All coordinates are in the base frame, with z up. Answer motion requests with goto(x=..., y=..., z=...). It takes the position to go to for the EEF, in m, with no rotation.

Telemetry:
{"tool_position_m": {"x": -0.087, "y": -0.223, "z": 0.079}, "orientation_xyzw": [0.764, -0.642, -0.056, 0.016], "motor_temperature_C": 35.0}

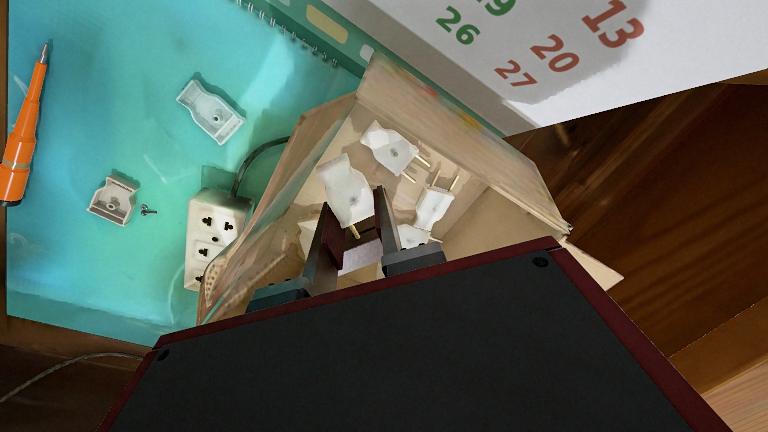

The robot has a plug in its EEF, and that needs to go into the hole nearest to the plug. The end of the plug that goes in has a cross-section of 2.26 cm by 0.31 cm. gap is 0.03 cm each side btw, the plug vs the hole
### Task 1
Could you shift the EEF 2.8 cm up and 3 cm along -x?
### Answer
goto(x=-0.117, y=-0.223, z=0.107)
